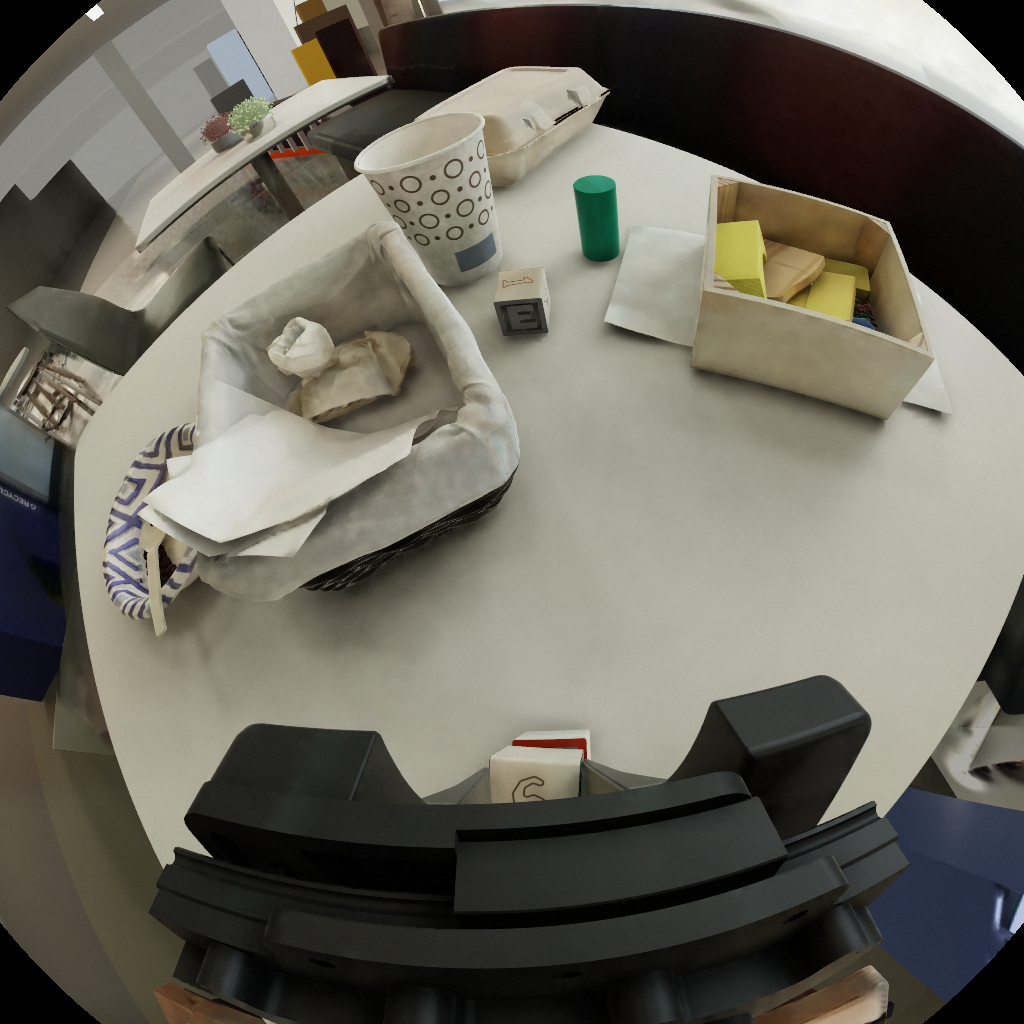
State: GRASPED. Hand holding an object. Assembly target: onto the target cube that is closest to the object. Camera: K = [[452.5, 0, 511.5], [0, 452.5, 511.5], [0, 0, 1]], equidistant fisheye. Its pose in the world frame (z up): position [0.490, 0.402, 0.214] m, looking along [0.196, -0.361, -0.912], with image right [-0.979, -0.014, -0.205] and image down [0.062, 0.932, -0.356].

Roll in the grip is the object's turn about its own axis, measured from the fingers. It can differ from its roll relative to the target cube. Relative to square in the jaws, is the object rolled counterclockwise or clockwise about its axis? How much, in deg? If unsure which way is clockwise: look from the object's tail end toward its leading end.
7 degrees clockwise
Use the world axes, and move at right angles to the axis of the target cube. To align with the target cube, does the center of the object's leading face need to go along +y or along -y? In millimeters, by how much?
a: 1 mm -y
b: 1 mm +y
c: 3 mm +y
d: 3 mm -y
d
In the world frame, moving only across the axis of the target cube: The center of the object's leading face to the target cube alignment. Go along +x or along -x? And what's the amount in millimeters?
2 mm -x
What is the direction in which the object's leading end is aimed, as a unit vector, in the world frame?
[0.01, 0.00, -1.00]
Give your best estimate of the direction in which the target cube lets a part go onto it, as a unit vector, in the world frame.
[0.00, 0.00, -1.00]
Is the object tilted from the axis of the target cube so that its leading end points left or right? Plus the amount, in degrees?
1 degree left
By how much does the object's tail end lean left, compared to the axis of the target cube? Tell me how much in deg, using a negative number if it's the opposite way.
-1
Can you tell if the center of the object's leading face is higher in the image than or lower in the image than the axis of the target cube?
lower
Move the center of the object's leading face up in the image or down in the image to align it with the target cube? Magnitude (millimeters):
3 mm up
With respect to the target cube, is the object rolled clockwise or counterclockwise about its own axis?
clockwise
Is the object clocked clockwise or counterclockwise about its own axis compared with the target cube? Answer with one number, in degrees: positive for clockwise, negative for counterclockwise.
4
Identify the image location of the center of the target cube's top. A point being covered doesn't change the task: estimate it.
[549, 774]
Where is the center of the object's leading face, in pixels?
[544, 782]
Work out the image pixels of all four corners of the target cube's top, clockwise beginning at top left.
[511, 739], [586, 737], [588, 808], [513, 808]
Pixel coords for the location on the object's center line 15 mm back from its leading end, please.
[538, 791]
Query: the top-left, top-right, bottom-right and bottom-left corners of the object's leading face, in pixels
[507, 745], [584, 748], [580, 819], [504, 814]
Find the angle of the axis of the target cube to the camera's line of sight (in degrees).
14
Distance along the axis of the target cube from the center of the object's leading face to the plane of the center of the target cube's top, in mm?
Can't tell exactly when looking along the axis: about 0 to 15 mm. A side view would settle it.
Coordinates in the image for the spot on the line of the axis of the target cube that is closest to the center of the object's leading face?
[549, 775]
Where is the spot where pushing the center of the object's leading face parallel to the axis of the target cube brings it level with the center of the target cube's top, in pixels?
[544, 782]
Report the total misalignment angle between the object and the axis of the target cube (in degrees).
1
